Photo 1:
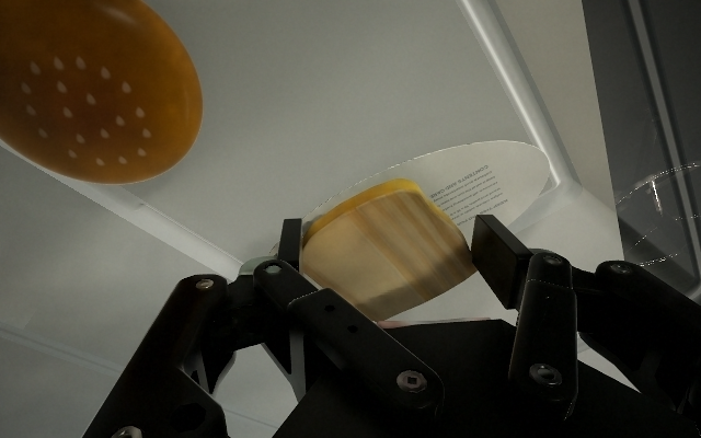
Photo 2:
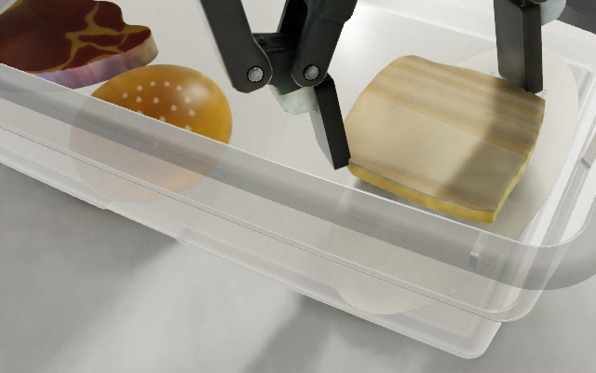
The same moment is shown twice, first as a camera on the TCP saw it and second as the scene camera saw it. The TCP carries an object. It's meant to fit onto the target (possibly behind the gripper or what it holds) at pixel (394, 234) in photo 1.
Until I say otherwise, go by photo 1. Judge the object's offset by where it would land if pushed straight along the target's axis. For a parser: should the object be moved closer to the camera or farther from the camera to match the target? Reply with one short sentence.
It should be moved farther from the camera.
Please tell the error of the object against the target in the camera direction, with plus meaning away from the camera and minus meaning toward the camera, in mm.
-6.2 mm
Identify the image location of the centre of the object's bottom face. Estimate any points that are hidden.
[385, 250]
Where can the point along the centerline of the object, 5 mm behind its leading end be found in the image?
[387, 259]
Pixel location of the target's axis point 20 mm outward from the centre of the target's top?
[401, 266]
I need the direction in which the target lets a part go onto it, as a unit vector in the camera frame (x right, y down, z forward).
[-0.08, -0.66, 0.75]
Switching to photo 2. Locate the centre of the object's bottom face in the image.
[438, 137]
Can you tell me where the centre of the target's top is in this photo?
[458, 164]
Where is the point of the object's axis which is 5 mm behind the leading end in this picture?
[438, 129]
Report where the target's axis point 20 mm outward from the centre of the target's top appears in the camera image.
[461, 132]
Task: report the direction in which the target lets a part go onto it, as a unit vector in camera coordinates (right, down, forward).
[0.13, 0.57, 0.81]
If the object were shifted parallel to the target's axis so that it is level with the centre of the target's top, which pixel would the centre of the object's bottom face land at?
[437, 161]
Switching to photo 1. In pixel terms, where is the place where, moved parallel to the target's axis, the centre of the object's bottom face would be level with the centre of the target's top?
[381, 227]
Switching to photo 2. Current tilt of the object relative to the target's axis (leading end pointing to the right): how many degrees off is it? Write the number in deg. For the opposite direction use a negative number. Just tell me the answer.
0
